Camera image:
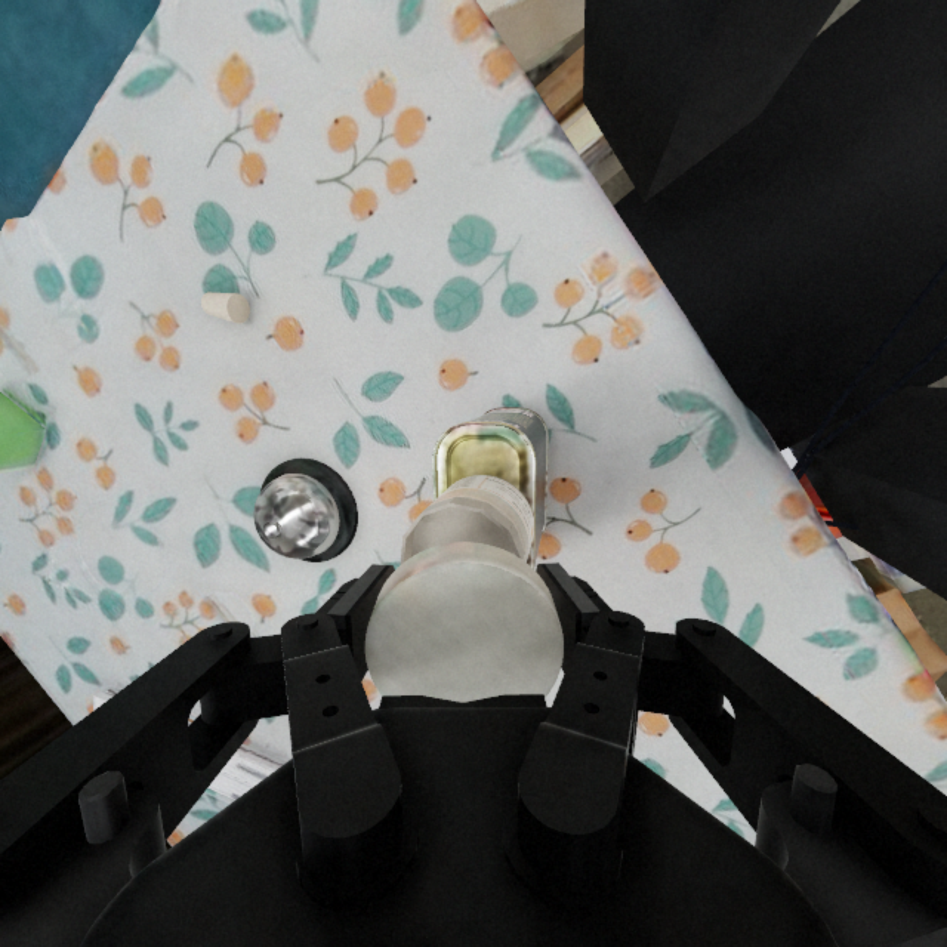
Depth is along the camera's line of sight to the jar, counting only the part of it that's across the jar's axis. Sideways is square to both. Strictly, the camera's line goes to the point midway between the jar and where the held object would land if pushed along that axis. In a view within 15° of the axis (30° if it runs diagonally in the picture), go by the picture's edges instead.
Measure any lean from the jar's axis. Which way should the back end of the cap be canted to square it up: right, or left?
It should be canted left.
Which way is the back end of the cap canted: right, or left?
It's canted right.
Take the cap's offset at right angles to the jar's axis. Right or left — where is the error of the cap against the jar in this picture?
Right
